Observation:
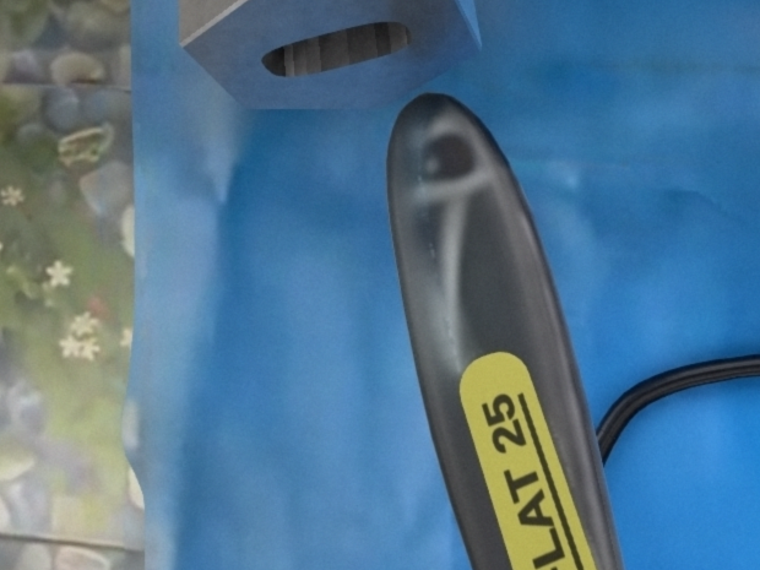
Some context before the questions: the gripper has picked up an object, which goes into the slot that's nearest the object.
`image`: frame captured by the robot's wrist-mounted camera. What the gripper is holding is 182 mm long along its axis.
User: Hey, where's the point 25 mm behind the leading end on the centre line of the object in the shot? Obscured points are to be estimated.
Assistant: (466, 255)
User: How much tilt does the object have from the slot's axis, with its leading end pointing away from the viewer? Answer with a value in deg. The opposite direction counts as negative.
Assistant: 1
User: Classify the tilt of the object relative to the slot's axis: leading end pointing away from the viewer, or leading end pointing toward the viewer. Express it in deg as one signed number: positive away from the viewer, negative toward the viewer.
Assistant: 1
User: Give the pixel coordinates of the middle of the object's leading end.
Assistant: (424, 96)
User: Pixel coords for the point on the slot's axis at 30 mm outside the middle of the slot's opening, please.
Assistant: (357, 256)
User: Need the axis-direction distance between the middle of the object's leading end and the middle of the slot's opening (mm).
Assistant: 3.5
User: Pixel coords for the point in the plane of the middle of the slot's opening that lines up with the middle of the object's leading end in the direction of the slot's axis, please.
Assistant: (421, 75)
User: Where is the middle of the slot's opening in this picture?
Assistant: (337, 50)
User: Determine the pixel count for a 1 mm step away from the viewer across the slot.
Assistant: 3.4
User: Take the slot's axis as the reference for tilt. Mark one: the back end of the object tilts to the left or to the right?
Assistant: right
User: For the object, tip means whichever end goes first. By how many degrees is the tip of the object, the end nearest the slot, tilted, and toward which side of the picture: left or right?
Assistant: 6° to the left
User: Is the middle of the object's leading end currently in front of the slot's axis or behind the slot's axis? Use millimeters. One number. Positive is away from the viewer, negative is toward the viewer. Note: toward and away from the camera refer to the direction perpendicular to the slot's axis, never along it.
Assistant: 10.9
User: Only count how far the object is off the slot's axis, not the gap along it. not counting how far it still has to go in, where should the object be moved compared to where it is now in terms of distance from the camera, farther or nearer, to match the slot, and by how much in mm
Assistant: nearer, 10.9 mm
